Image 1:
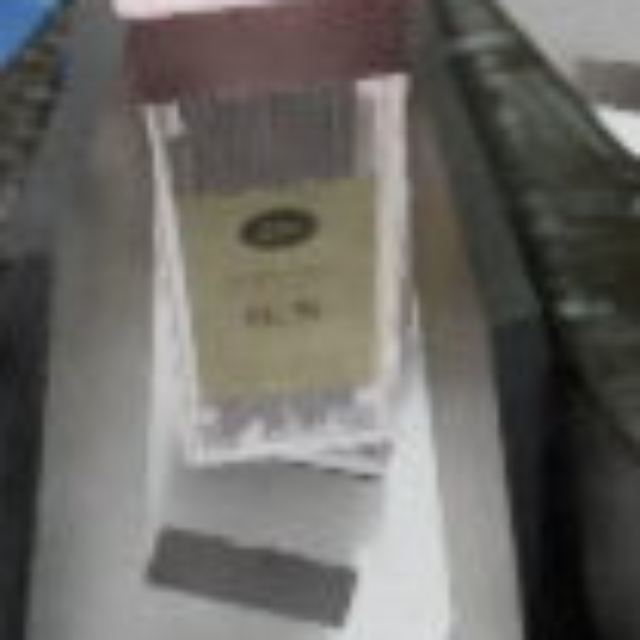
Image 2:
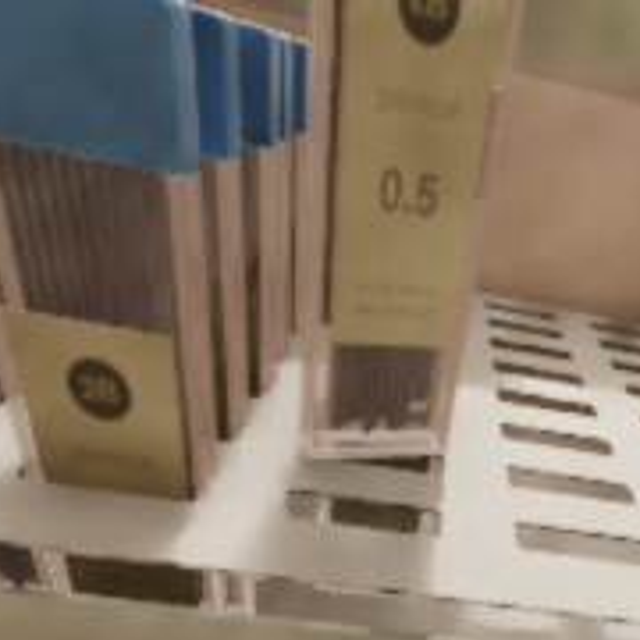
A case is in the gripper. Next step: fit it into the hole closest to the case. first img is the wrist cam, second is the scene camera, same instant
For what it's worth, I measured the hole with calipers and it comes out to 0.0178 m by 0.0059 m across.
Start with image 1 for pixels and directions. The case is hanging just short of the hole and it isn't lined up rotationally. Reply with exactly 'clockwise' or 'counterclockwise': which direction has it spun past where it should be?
counterclockwise

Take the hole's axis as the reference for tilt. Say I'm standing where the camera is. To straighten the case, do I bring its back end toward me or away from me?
Away

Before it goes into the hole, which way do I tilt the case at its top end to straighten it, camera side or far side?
Far side

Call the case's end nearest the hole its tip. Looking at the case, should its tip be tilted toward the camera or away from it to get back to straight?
toward
